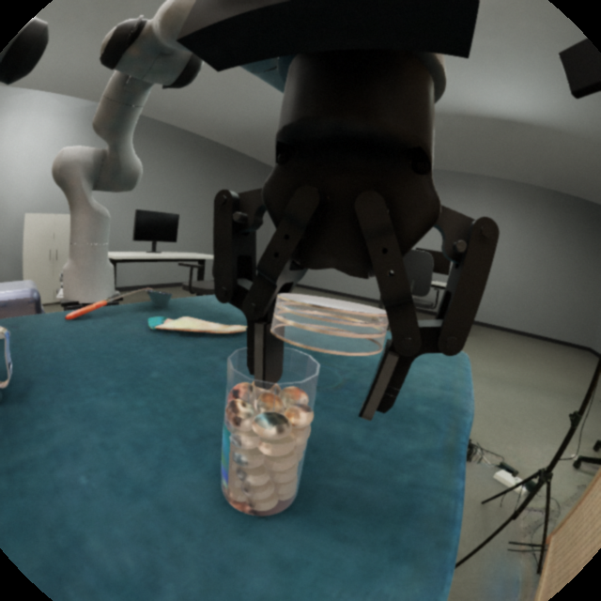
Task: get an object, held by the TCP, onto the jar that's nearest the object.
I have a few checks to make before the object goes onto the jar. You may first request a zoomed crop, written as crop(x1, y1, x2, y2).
crop(170, 180, 520, 530)
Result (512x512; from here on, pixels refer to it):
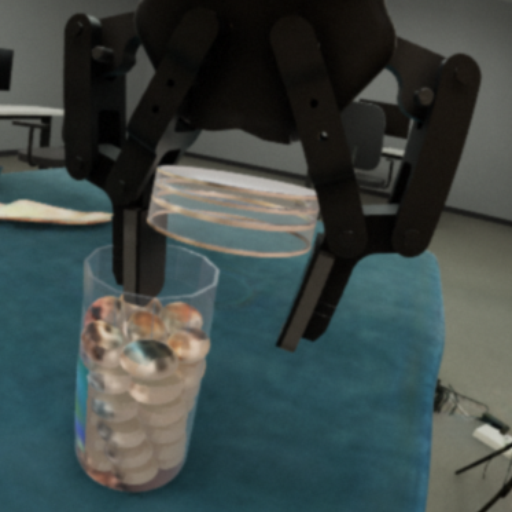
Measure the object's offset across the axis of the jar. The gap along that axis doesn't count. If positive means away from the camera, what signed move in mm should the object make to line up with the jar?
+4.4 mm
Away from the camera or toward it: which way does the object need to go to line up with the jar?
away
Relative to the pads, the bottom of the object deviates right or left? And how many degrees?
right, 1 degree
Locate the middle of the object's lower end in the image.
[229, 231]
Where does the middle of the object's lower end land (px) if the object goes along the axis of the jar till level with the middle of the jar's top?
[221, 280]
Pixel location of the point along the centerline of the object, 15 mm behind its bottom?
[236, 187]
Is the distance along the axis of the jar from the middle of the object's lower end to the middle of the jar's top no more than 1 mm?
no
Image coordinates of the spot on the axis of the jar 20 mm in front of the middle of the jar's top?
[157, 212]
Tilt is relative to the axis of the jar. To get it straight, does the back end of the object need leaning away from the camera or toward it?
Toward the camera
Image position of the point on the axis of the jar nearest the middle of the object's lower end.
[156, 218]
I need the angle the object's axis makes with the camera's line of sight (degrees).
78 degrees
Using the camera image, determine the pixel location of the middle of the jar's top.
[152, 266]
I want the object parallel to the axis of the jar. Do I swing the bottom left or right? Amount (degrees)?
right, 2 degrees
